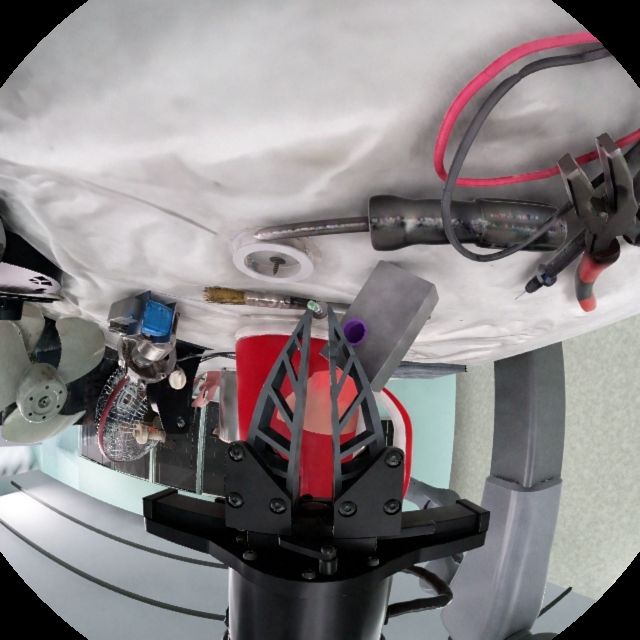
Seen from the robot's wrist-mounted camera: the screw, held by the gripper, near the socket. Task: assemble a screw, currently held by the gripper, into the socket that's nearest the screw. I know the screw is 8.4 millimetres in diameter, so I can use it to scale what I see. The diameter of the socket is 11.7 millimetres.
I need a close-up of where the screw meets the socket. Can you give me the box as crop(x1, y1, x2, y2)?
crop(290, 270, 390, 370)
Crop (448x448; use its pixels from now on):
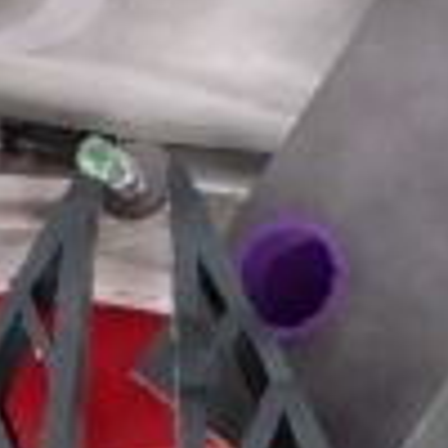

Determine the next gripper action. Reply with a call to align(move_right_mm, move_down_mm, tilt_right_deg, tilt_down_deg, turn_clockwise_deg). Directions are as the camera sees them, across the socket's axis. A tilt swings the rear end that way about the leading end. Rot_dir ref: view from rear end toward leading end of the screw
align(4.3, 3.2, 3, 2, 0)

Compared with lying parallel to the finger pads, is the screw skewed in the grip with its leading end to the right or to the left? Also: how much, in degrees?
31° right

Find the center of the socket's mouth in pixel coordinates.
[286, 276]

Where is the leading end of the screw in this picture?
[145, 187]

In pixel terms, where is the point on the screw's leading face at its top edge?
[146, 150]

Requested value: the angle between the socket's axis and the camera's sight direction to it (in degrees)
27

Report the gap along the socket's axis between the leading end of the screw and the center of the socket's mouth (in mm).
25

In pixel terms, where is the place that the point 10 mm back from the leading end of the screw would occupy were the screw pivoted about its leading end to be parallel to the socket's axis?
[91, 153]

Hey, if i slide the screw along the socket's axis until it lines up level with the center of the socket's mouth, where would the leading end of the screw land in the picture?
[250, 255]

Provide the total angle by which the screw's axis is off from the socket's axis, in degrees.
4
